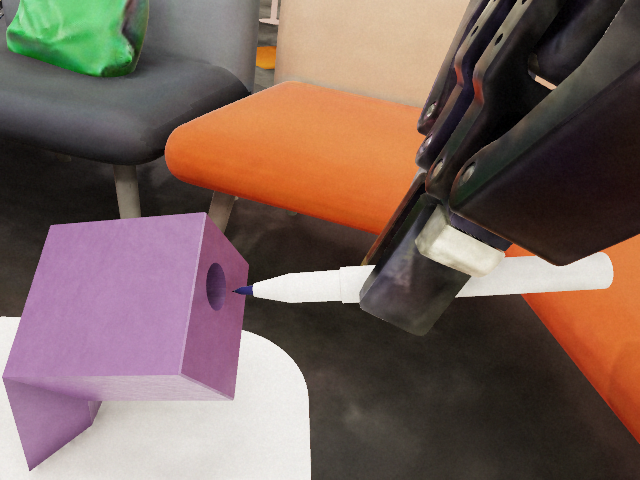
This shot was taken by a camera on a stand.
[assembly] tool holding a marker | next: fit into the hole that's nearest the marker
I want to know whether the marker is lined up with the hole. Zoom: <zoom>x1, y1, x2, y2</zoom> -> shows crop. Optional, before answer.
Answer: <zoom>190, 170, 400, 380</zoom>
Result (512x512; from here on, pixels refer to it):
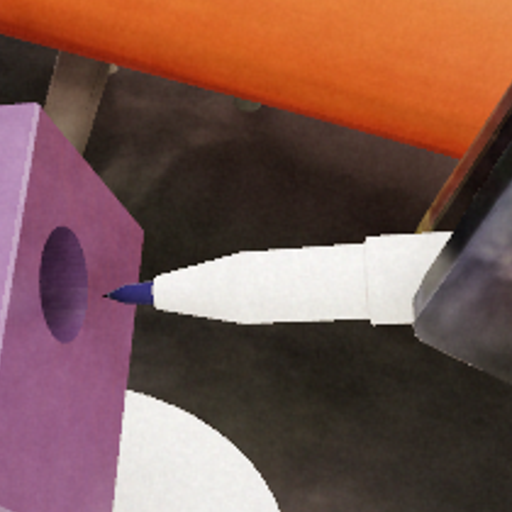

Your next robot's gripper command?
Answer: Tilt the marker's rear end 6° to the near side, pivoting on its leading end. Move the marker 1.7 mm toward the top of the picture and 2.3 mm to the near side. Then slide it straight in.

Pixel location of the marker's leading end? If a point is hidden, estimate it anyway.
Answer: x=101, y=295

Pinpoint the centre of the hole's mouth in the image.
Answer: x=64, y=284

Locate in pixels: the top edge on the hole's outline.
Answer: x=63, y=225

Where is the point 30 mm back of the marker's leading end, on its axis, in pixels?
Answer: x=339, y=282

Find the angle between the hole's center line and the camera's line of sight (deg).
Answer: 66°

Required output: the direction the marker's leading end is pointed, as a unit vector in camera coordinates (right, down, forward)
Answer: [-0.99, 0.07, 0.10]

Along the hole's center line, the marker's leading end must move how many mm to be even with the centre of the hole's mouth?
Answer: 3.9 mm

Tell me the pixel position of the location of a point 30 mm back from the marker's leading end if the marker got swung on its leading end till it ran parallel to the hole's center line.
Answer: x=336, y=284

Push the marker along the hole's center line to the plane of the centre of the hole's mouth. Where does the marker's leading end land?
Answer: x=72, y=297
